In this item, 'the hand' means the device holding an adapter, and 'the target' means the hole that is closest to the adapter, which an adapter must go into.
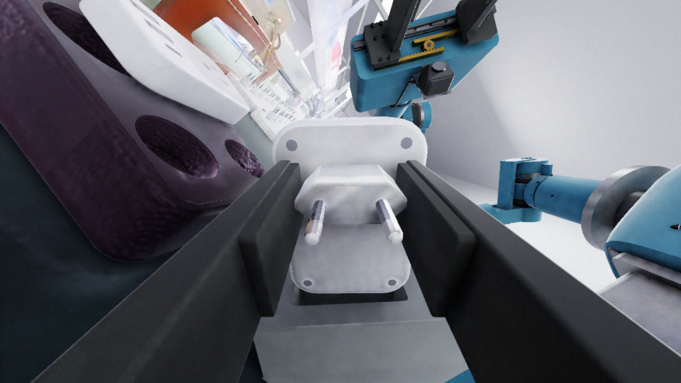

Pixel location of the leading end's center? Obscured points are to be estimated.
(349,279)
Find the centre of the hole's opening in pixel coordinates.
(349,285)
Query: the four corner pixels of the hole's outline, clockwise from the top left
(297,272), (396,268), (409,300), (291,306)
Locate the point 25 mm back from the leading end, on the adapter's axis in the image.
(348,242)
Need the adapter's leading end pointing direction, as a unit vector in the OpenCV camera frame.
[0.02, 0.92, 0.38]
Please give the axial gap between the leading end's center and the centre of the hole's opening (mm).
3
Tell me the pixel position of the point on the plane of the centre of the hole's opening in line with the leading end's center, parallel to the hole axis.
(349,282)
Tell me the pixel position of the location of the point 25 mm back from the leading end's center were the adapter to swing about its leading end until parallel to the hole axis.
(350,242)
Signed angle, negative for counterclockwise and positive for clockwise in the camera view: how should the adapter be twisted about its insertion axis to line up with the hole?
-4°
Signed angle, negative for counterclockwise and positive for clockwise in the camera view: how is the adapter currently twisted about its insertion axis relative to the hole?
4°
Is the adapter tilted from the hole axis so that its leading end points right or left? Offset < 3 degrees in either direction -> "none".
none
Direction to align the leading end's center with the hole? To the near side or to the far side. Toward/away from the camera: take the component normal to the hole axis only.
near side
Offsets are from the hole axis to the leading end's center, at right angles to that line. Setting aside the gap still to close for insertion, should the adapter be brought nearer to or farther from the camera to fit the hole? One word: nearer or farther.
nearer
